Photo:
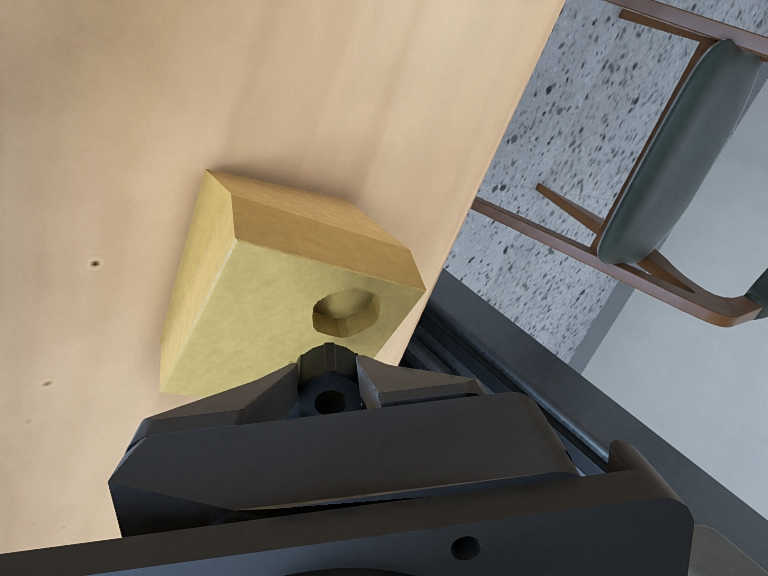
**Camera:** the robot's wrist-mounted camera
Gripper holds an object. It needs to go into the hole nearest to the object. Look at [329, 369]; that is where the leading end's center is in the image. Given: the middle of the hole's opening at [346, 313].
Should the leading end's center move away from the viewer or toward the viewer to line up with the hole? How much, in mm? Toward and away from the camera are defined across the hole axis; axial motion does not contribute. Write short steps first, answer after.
Leading end at [329, 369], hole at [346, 313]
Gap along the axis ≈ 20.2 mm
Pushed straight in, it lands at [319, 321]
Its miss has a component of 1.4 px away from the viewer
Scale that way ≈ 2.01 px/mm
Offset = 1.4 / 2.01 = 0.7 mm
So: Toward, 0.7 mm

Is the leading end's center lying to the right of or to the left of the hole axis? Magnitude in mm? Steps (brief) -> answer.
Leading end at [329, 369], hole at [346, 313]
Gap along the axis ≈ 20.2 mm
Pushed straight in, it lands at [319, 321]
Its miss has a component of 28.8 px to the left
Scale that way ≈ 3.01 px/mm
Offset = 28.8 / 3.01 = 9.6 mm
So: Left, 9.6 mm

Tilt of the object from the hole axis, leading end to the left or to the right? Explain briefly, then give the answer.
Leading end at [329, 369]
10 mm back along its center line: [330, 390]
If it were straight, that would be at [334, 395]
The difference has a component of 3.1 px to the left
At about 3.41 px/mm, that's 3.1 / 3.41 = 0.9 mm
Its rear end leans asin(0.9 / 10) = 5° that way, so its leading end points to the right
So: Right

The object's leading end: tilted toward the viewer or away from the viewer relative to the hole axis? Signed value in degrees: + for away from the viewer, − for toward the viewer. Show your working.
If it were straight, the object would be seen about 53° from end-on
It's seen about 37° from end-on
Its rear end leans 53 - 37 = 16° toward the viewer, so its leading end points away from the viewer
So: 16
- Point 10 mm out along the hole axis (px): [352, 335]
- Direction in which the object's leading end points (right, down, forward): [-0.11, -0.49, 0.86]
